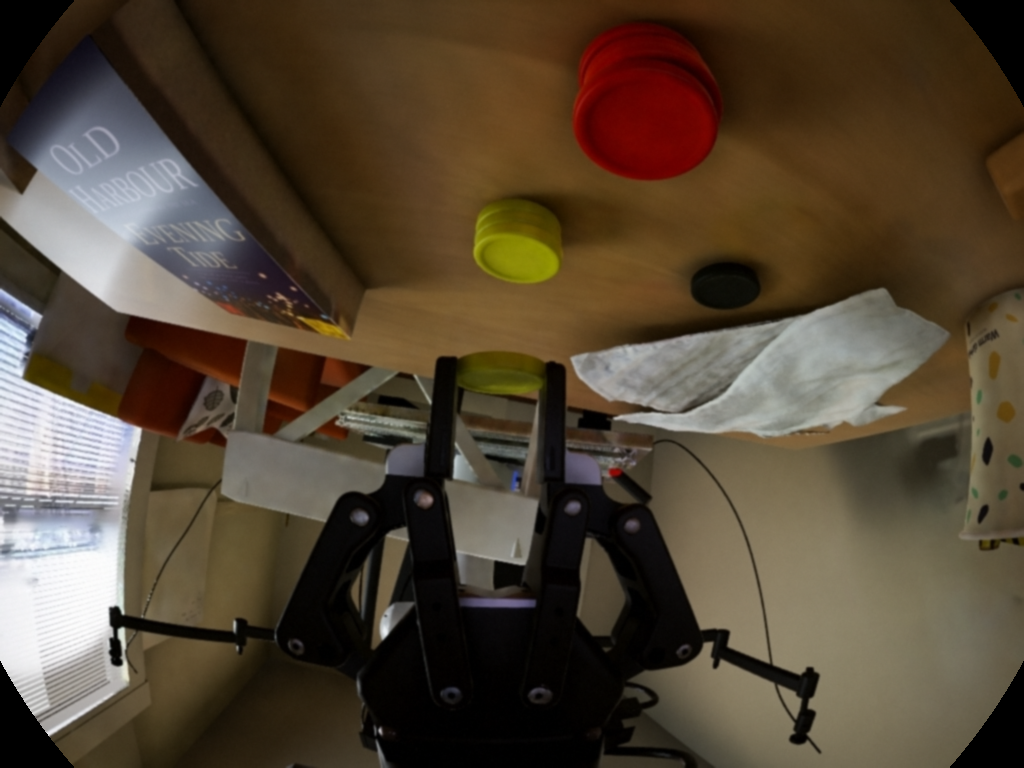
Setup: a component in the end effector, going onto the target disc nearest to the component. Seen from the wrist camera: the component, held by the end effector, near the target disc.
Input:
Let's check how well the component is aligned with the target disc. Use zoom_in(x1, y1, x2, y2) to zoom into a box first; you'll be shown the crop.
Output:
zoom_in(410, 180, 630, 400)
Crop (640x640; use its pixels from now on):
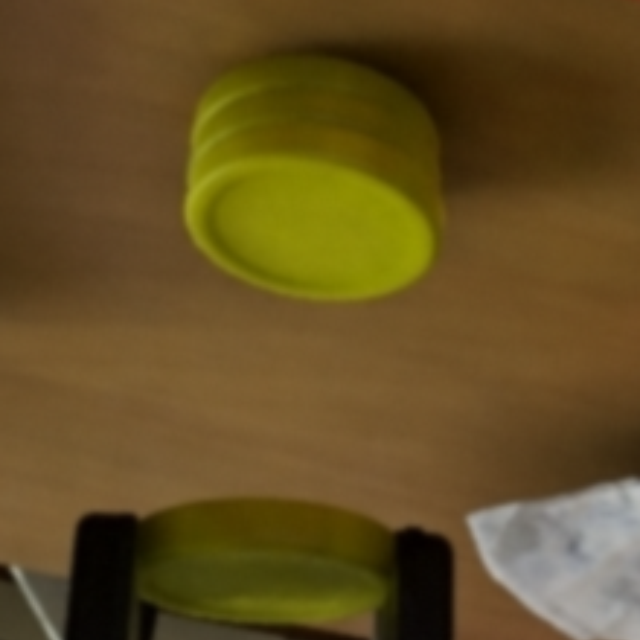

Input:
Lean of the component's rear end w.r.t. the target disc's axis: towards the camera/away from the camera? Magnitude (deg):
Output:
0°

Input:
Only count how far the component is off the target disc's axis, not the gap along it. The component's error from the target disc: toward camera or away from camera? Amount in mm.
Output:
Away from camera, 6 mm.

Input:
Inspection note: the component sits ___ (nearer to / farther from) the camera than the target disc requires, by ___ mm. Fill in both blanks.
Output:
Farther from, 6 mm

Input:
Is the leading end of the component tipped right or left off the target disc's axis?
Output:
Left

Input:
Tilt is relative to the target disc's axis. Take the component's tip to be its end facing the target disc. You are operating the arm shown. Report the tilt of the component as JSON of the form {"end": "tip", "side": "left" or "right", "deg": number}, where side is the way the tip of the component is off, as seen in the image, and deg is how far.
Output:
{"end": "tip", "side": "left", "deg": 7}
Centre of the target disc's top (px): (311, 236)
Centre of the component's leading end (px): (264, 542)
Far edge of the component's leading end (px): (258, 581)
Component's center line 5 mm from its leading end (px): (263, 584)
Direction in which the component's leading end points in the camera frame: [0.03, -0.96, 0.27]
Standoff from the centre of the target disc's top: 0.038 m
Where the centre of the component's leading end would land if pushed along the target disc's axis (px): (310, 261)
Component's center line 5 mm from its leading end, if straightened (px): (257, 584)
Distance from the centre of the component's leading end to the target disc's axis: 0.006 m
